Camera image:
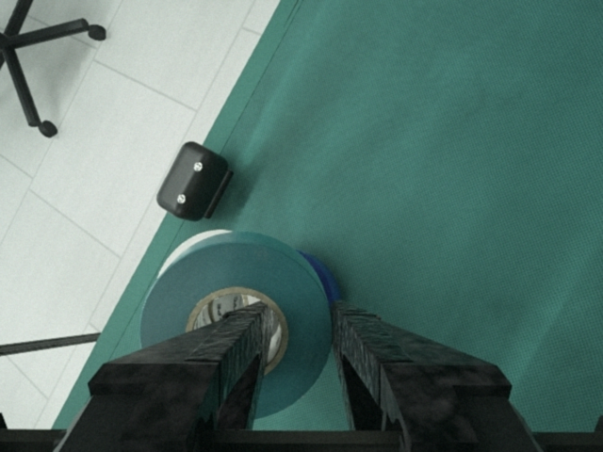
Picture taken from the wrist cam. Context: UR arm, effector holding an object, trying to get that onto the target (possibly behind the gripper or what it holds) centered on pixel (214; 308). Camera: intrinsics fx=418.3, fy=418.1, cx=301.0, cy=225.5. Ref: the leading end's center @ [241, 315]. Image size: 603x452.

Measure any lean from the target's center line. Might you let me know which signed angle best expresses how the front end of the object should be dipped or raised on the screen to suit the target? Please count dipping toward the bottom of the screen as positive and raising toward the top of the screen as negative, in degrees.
+21.3°
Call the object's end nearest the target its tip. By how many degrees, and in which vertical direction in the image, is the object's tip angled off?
21.3° up
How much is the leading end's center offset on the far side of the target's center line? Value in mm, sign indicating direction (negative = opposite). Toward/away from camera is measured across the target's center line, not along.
-28
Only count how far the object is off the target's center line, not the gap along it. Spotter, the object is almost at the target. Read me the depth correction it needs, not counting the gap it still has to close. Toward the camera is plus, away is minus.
-28 mm
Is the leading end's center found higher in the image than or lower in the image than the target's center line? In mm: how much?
4 mm lower
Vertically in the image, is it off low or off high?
Low
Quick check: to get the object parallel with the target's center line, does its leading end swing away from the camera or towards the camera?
towards
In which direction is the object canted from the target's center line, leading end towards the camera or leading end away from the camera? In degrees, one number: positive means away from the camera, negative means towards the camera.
+21.8
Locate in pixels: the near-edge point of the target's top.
[287, 300]
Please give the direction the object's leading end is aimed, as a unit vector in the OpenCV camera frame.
[-0.06, -0.18, 0.98]
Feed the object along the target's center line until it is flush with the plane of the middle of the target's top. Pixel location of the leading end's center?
[266, 312]
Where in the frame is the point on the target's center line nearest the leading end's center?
[184, 310]
